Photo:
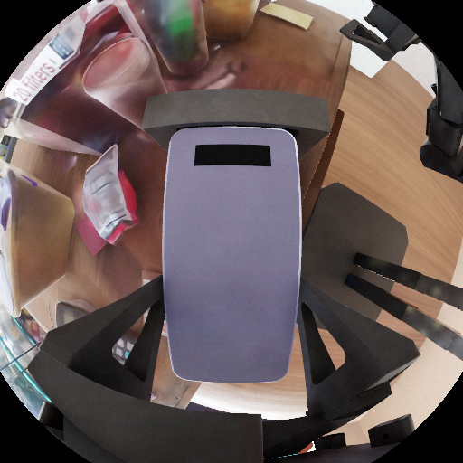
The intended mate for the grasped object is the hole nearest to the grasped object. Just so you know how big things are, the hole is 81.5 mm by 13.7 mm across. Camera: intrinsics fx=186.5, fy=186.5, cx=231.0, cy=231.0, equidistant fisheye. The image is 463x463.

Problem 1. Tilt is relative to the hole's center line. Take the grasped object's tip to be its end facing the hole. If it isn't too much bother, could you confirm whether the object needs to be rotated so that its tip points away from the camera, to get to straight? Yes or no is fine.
No
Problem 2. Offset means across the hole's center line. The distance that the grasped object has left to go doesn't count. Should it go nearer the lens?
No
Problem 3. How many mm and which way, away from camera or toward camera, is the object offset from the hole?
3.5 mm toward the camera.
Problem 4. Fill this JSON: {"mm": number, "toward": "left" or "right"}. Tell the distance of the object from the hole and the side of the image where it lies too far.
{"mm": 3.3, "toward": "left"}
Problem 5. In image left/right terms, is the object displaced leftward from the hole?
Yes
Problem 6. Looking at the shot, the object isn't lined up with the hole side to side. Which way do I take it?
Right
